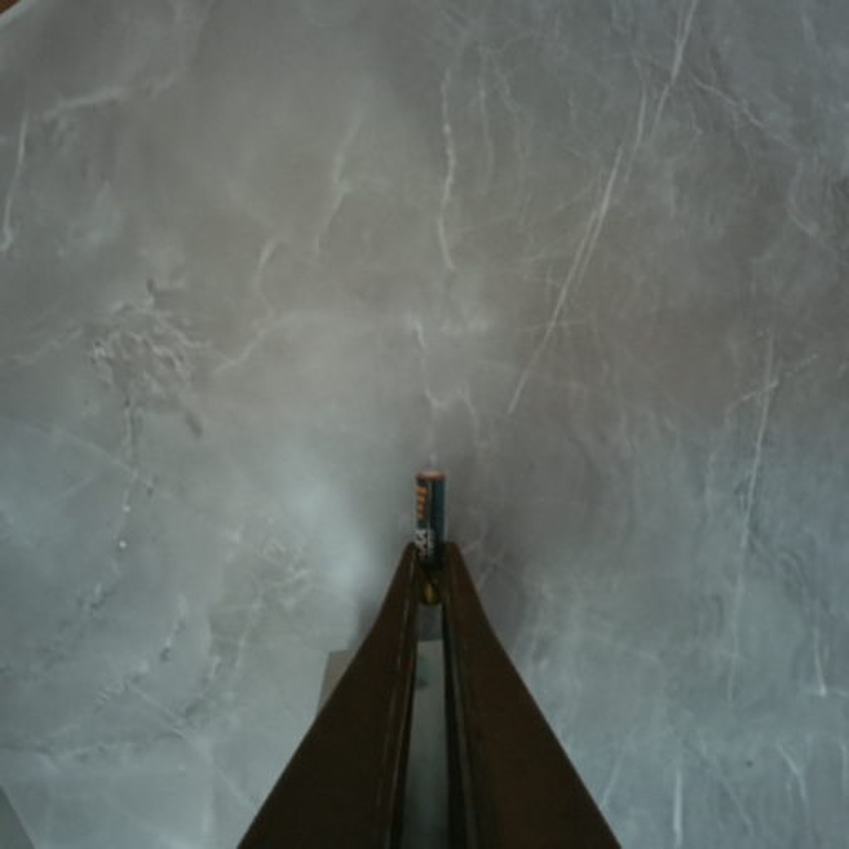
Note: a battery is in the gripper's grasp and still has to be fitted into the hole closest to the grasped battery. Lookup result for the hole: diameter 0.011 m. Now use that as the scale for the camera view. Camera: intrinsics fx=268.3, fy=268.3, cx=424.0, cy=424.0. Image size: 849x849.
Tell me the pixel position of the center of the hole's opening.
(416, 670)
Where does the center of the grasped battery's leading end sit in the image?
(430, 598)
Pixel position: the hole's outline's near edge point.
(415, 689)
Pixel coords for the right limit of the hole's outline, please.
(432, 671)
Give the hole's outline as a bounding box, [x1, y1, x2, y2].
[400, 653, 431, 689]
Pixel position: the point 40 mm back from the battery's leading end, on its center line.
(430, 486)
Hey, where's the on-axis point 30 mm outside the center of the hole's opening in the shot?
(417, 606)
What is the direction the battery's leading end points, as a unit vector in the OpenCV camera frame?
[0.00, 0.99, 0.13]
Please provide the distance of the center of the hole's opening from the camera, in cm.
12.9 cm
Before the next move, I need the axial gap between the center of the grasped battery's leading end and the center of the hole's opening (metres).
0.0270 m
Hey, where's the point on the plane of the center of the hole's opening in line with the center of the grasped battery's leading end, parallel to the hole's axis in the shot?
(429, 654)
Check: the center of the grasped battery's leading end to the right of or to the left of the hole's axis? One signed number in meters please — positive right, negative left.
0.0044
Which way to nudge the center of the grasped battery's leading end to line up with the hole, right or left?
Left
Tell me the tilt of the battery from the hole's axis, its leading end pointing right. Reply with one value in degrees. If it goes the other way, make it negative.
1
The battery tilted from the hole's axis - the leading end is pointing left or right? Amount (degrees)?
Right, 1 degree
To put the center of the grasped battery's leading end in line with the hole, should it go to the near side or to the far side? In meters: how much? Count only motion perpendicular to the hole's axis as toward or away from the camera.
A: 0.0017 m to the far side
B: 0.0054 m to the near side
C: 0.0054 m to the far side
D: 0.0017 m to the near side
B
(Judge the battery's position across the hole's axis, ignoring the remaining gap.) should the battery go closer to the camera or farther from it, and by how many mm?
closer to the camera, 5.4 mm
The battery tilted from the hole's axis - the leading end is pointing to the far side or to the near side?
Near side
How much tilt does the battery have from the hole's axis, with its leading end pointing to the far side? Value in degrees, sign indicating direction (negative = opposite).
-9
